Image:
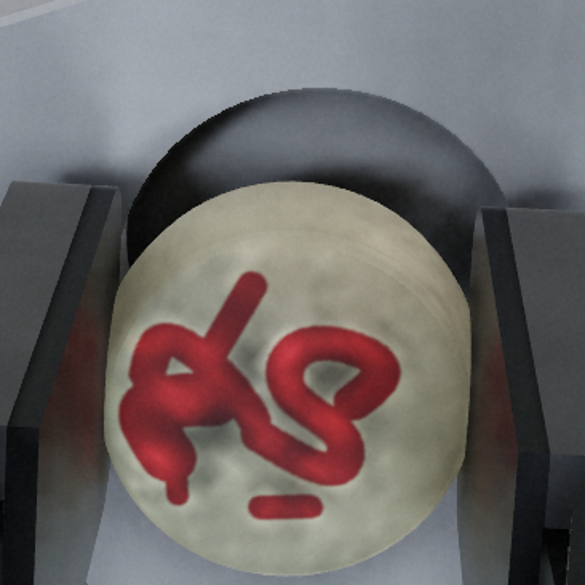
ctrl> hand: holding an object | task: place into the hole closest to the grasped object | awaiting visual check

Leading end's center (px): (291, 340)
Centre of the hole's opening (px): (320, 280)
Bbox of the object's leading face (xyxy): [115, 174, 467, 501]
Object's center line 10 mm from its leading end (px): (287, 408)
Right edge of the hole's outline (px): (524, 292)
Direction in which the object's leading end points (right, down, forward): [-0.02, -0.22, 0.98]
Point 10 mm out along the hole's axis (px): (317, 347)

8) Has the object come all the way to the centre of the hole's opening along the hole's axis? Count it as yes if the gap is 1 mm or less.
Yes
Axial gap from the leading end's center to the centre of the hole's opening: 0.2 mm
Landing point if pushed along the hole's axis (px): (291, 339)
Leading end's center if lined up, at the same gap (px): (320, 282)

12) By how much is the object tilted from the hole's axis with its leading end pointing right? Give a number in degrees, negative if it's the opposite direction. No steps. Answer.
0

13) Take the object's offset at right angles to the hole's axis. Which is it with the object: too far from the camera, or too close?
Too far from the camera, 4.3 mm.

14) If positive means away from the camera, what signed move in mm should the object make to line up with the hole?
-4.3 mm

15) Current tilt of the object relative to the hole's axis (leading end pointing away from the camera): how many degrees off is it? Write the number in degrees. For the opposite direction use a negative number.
1
